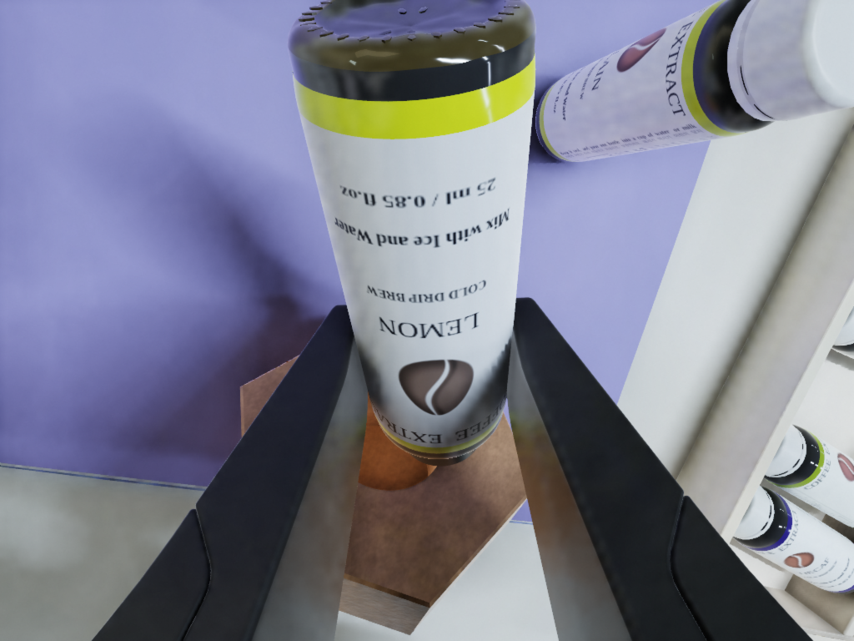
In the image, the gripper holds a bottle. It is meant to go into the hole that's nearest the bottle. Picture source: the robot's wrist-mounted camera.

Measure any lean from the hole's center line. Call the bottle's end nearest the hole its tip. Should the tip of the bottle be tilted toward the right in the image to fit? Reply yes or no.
no
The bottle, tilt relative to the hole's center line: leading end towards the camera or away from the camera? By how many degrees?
away, 5 degrees
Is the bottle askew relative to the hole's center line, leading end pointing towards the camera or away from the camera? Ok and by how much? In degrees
away, 5 degrees
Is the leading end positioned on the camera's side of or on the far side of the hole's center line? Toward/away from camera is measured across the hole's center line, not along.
camera's side
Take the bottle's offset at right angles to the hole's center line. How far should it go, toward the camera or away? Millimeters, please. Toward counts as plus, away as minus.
-2.9 mm
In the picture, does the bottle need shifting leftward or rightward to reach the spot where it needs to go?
It needs shifting leftward.
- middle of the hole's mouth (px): (387, 434)
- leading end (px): (441, 427)
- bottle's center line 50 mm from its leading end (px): (423, 200)
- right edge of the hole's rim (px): (442, 454)
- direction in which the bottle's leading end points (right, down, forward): [0.06, 0.70, 0.71]
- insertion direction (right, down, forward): [-0.21, 0.69, 0.69]
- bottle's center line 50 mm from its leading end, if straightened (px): (534, 205)
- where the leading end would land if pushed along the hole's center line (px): (427, 462)
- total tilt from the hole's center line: 16 degrees
